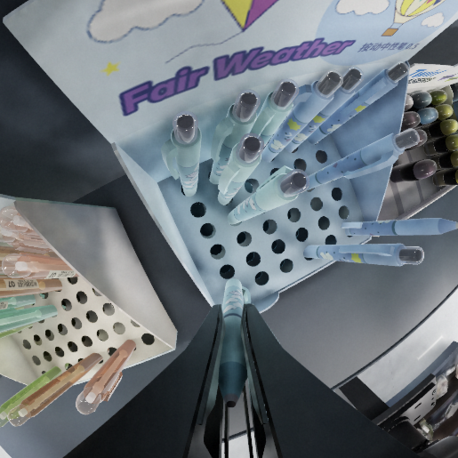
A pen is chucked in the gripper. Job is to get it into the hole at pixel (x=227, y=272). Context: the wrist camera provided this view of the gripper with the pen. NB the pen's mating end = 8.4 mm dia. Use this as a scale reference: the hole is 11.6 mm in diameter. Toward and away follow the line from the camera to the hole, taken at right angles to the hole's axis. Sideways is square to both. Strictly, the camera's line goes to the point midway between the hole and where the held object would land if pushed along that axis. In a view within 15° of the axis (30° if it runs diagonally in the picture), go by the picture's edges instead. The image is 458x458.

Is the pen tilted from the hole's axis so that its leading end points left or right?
right
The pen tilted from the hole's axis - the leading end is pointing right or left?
right
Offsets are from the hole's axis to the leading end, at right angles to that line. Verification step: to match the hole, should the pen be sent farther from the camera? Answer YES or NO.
NO
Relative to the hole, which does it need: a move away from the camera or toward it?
toward
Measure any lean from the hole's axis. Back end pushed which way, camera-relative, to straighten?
Away from the camera.
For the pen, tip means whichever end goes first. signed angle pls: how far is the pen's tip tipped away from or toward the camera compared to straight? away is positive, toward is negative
+7°
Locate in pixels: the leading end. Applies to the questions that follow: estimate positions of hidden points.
(233, 282)
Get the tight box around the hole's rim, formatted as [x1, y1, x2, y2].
[219, 264, 234, 279]
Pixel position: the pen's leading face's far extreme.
(236, 287)
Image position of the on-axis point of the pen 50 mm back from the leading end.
(233, 300)
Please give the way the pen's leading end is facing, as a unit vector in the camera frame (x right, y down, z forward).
[-0.01, 0.00, 1.00]
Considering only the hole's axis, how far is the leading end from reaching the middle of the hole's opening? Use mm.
Hard to tell from nearly end-on: probably 0 to 5 mm. A side view would settle it.
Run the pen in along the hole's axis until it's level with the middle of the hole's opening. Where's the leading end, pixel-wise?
(233, 281)
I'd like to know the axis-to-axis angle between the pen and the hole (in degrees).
9 degrees
